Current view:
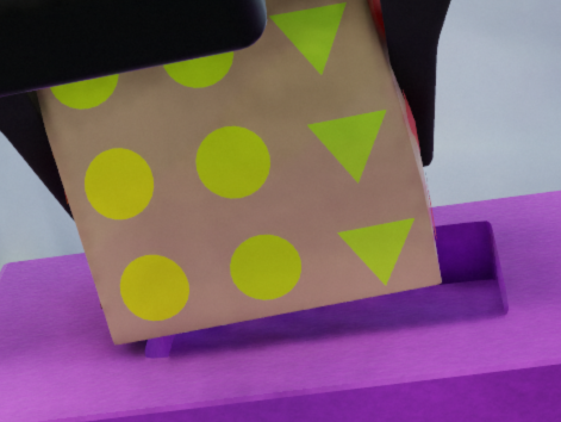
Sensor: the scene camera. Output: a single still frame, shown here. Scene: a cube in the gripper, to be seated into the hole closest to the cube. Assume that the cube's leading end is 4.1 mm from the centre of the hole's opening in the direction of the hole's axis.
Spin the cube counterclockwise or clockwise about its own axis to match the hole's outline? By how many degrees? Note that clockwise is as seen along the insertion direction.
0 degrees

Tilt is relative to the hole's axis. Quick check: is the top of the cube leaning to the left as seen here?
Yes.

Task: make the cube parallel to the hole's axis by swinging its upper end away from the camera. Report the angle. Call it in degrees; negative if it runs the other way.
0

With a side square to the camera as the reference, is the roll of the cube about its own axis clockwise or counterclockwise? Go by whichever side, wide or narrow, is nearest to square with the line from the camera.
clockwise

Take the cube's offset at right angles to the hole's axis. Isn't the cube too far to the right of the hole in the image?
No

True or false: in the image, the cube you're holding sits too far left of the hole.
True

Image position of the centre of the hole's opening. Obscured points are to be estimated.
(326, 285)

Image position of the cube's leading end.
(278, 269)

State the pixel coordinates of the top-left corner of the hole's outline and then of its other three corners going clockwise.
(167, 260), (490, 218), (512, 315), (142, 361)

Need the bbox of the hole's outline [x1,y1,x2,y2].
[142, 218, 512, 361]

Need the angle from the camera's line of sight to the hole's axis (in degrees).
74 degrees

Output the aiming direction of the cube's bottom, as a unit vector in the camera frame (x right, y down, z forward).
[0.22, 0.94, 0.27]

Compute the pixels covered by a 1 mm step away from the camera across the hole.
1.6

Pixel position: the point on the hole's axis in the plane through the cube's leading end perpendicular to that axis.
(323, 264)

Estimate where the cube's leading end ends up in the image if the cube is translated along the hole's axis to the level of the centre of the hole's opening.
(281, 290)

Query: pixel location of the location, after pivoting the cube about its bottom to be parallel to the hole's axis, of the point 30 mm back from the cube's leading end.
(254, 107)
